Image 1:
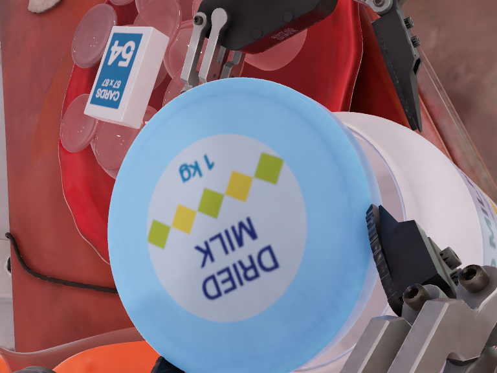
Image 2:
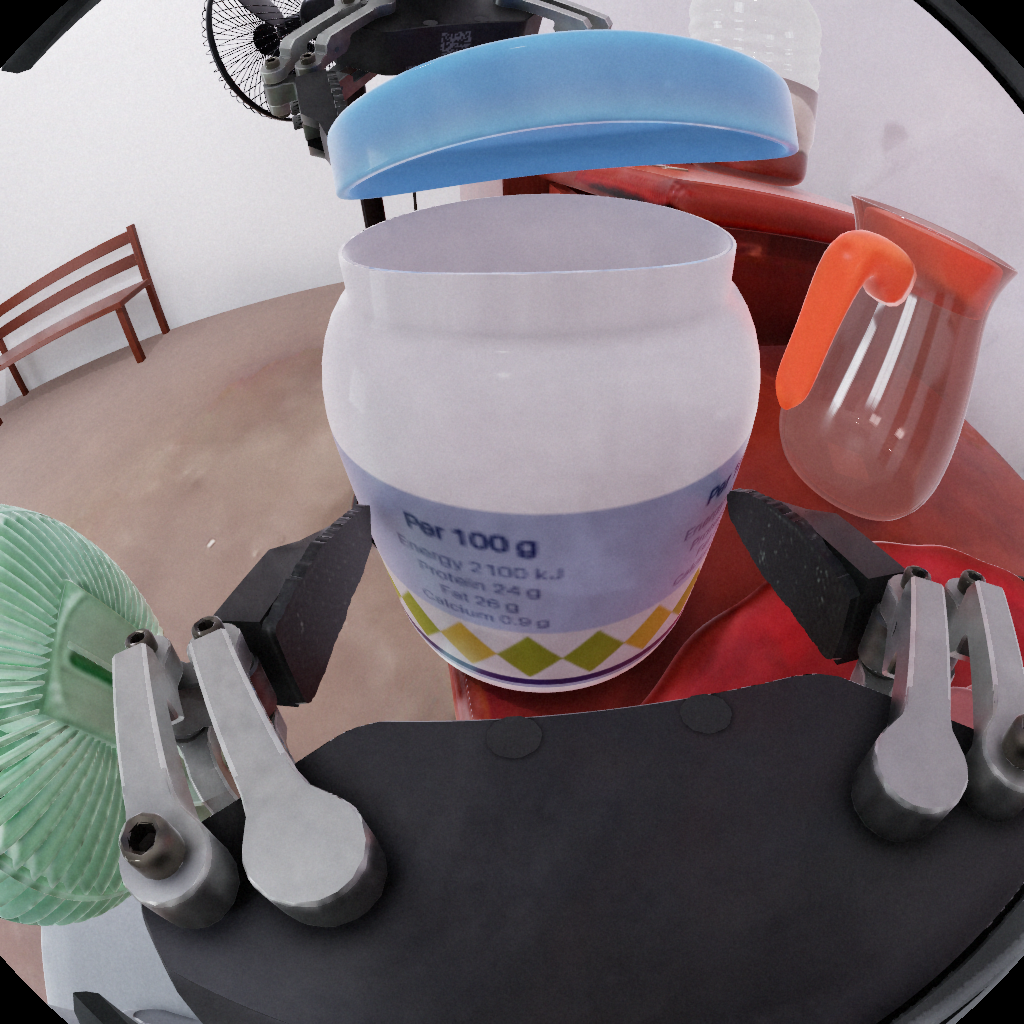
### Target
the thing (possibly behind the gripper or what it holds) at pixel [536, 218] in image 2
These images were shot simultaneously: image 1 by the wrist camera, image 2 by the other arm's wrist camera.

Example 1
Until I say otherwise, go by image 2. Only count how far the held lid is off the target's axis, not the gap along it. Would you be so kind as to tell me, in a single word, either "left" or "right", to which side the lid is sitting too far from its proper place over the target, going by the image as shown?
right

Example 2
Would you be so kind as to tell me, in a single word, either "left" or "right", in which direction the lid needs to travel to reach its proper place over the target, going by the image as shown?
left

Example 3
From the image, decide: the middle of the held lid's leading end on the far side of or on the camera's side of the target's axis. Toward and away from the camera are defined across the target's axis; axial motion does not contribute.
Camera's side

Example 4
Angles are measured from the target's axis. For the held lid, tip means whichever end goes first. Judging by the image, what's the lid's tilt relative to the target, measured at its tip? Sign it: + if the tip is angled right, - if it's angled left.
6.4°

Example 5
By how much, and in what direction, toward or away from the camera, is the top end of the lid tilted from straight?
9.2° away from the camera
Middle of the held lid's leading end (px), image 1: (240, 227)
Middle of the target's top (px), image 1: (282, 237)
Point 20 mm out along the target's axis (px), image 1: (254, 230)
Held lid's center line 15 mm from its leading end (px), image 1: (220, 226)
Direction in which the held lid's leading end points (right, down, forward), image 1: [0.48, 0.09, 0.87]
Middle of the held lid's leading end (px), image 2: (565, 158)
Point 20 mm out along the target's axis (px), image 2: (533, 151)
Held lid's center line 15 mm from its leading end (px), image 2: (557, 107)
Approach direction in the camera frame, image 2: [0.06, 0.68, 0.73]
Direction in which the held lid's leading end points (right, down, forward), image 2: [0.16, 0.79, 0.59]
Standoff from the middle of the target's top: 18.2 mm
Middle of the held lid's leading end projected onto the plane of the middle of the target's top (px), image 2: (566, 220)
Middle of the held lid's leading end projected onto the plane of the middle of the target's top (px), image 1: (265, 233)

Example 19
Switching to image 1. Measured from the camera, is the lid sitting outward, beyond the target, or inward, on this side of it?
Outward
